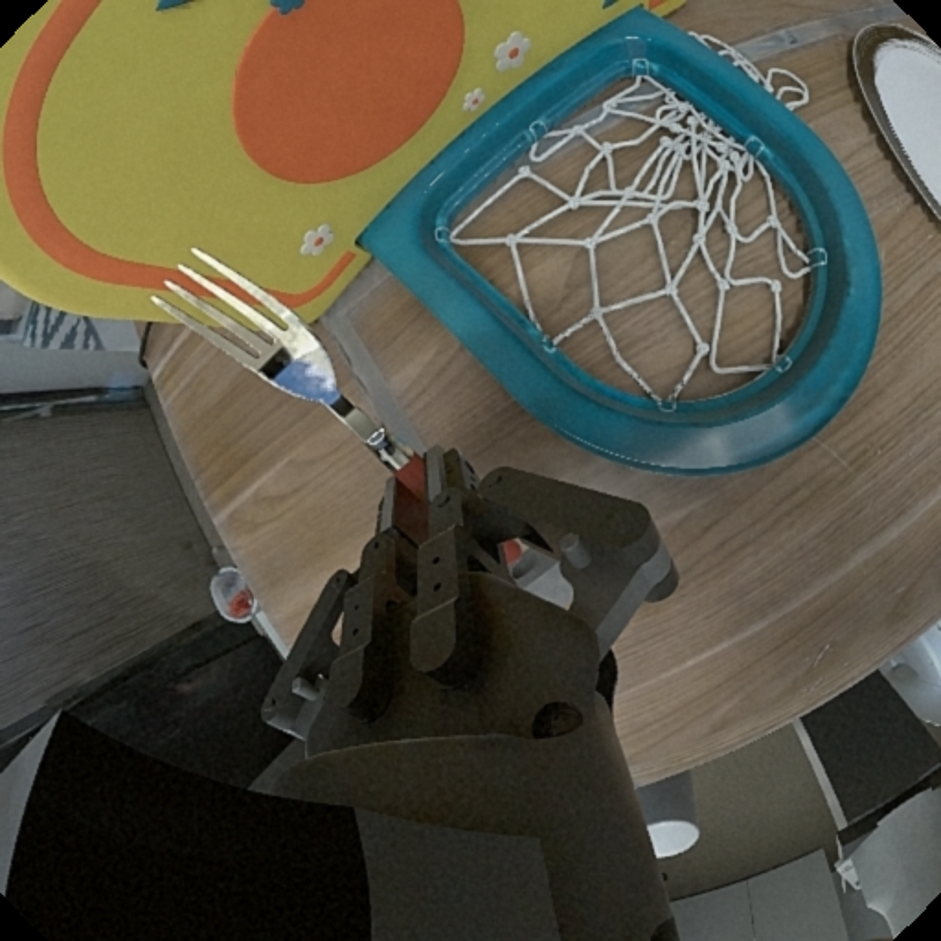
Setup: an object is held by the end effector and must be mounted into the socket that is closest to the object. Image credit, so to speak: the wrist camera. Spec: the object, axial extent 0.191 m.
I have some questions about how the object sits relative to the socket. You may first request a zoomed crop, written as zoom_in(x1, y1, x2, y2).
zoom_in(430, 470, 620, 660)
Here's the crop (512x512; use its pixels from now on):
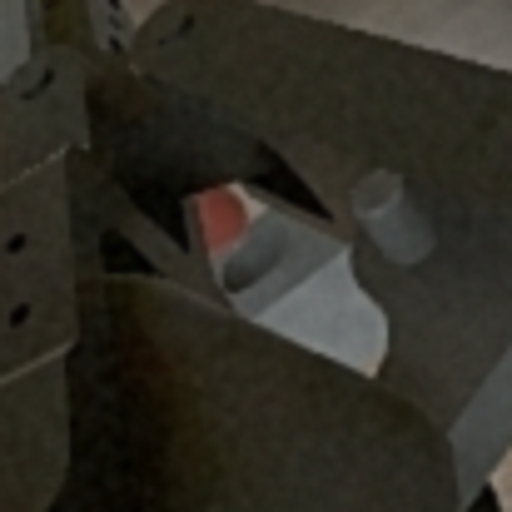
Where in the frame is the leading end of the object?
[220, 240]
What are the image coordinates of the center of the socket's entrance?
[255, 258]
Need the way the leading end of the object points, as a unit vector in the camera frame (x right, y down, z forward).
[0.55, 0.56, 0.62]
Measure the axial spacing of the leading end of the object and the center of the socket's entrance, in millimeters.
19.2 mm
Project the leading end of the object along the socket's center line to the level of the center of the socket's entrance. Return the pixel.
[279, 282]
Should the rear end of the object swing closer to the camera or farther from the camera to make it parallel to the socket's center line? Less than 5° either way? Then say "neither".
farther
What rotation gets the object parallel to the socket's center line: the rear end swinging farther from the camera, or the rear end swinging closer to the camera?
farther
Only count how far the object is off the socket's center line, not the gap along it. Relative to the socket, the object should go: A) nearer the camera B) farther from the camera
B
